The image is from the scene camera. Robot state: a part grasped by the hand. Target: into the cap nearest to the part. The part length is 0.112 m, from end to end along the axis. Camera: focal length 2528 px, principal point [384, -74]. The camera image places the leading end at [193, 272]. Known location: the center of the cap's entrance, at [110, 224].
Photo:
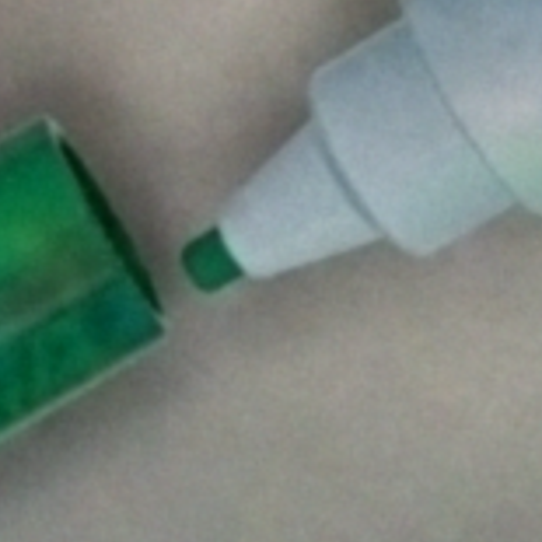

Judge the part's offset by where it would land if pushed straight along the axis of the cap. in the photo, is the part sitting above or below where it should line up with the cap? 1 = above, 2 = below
2

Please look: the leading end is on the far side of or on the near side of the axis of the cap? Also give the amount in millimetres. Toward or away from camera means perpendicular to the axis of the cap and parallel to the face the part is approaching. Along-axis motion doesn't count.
Can't tell exactly from this view: probably between 9.0 mm to the near side and 3.0 mm to the far side. A closer look or another angle would help.

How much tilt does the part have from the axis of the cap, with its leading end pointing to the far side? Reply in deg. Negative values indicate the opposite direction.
15

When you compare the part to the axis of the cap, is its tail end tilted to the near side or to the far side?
Near side

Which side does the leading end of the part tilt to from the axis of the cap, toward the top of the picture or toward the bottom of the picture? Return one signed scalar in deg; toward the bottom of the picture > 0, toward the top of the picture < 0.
1
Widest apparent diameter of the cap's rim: 211 px
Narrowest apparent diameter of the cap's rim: 19 px
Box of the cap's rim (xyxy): [57, 133, 163, 317]
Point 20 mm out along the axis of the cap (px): [371, 72]
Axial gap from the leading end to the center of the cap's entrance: 3.4 mm
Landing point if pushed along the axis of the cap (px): [146, 300]
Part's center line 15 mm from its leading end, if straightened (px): [393, 155]
